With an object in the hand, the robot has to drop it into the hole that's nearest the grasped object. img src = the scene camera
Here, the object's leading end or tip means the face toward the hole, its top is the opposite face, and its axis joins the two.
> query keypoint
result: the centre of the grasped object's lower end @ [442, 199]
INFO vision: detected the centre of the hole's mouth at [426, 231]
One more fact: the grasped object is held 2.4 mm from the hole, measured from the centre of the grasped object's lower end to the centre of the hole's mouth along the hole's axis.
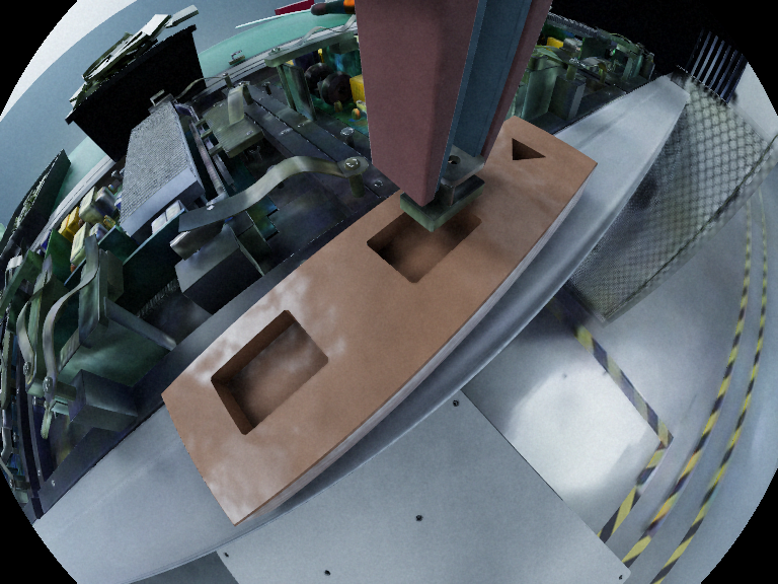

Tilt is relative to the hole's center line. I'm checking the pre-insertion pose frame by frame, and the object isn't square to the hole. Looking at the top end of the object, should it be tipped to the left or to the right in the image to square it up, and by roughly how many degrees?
To the left, about 2.5°

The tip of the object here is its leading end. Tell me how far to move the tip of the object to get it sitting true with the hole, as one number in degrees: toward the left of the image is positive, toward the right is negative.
-2.5°

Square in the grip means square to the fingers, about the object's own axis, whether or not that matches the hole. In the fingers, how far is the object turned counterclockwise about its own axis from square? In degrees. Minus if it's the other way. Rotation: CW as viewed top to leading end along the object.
1.4

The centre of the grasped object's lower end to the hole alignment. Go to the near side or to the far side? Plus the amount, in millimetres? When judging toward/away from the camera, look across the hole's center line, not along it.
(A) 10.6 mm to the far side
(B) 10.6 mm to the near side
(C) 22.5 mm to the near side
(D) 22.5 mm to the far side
B

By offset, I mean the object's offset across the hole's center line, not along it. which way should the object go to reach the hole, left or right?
left

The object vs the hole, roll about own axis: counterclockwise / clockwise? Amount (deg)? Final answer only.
1.6° clockwise

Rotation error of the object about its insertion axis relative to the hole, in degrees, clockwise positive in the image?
+1.6

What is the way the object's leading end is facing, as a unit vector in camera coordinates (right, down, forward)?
[0.04, 0.43, 0.90]

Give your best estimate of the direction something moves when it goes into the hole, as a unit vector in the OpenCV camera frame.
[0.08, 0.45, 0.89]

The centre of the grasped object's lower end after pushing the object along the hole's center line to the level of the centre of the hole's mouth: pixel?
[442, 204]

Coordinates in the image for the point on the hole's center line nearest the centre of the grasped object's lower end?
[426, 225]
